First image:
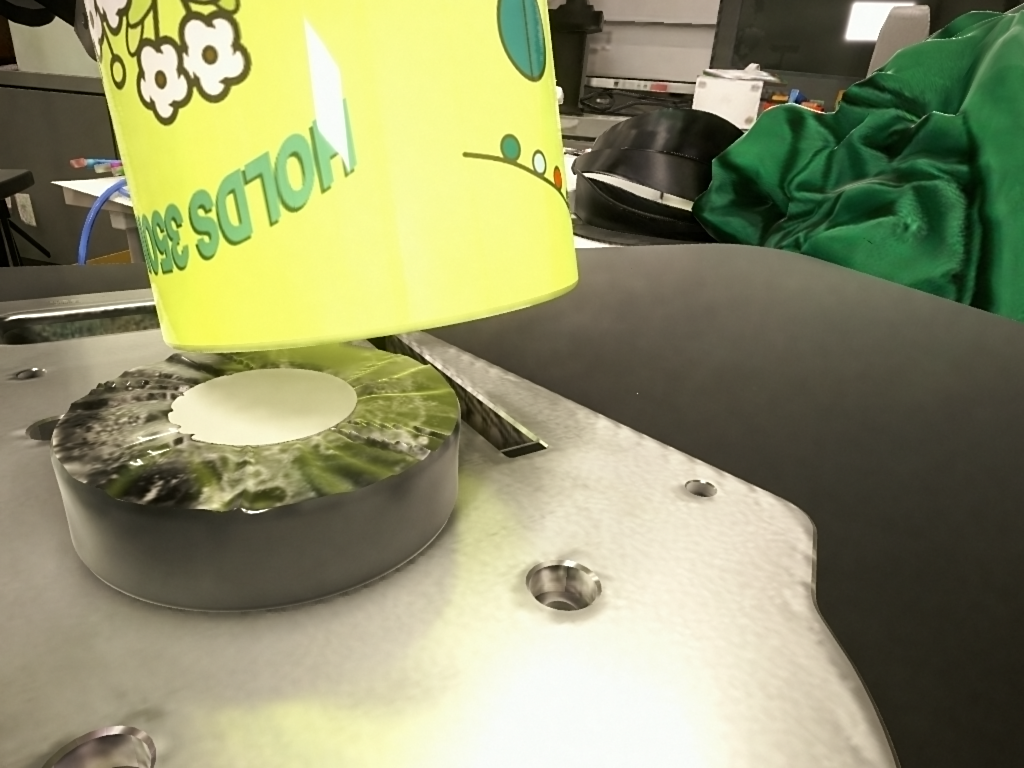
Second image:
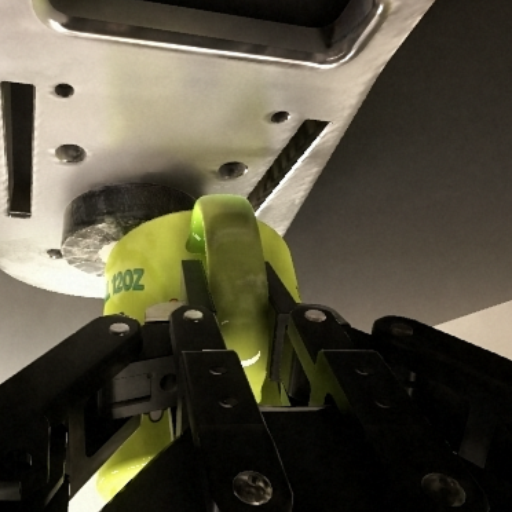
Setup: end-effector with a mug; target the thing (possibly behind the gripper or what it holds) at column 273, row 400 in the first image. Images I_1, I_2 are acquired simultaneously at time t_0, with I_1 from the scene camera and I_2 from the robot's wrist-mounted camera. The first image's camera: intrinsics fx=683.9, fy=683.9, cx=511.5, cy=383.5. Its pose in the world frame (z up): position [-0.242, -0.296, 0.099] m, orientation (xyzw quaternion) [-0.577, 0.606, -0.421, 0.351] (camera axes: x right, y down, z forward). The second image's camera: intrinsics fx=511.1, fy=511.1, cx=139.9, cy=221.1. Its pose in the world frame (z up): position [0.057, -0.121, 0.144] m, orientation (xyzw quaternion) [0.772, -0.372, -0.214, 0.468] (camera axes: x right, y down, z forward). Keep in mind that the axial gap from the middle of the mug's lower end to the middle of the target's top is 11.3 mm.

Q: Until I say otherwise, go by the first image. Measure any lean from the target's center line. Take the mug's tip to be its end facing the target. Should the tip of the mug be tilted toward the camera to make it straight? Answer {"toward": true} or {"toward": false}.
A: {"toward": false}
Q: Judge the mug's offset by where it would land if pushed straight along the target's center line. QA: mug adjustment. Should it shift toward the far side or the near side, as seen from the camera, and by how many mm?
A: Near side, 20.0 mm
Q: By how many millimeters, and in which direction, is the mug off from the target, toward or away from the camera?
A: 20.0 mm away from the camera
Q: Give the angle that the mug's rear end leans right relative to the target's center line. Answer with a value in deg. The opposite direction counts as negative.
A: -8
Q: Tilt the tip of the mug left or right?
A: Left
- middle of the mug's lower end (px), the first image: (381, 308)
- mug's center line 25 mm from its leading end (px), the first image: (361, 189)
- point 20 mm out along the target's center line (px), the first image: (264, 298)
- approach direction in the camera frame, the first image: [-0.06, 0.91, 0.40]
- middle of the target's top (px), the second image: (134, 255)
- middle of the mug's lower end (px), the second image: (196, 271)
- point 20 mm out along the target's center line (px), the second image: (135, 294)
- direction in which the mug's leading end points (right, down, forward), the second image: [0.00, -0.74, 0.67]
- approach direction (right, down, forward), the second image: [-0.02, -0.88, 0.47]
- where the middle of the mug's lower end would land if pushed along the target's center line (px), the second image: (195, 249)
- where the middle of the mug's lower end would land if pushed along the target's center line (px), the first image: (382, 357)
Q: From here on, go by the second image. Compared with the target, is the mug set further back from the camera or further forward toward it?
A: Further forward
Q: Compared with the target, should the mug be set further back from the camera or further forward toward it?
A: Further back
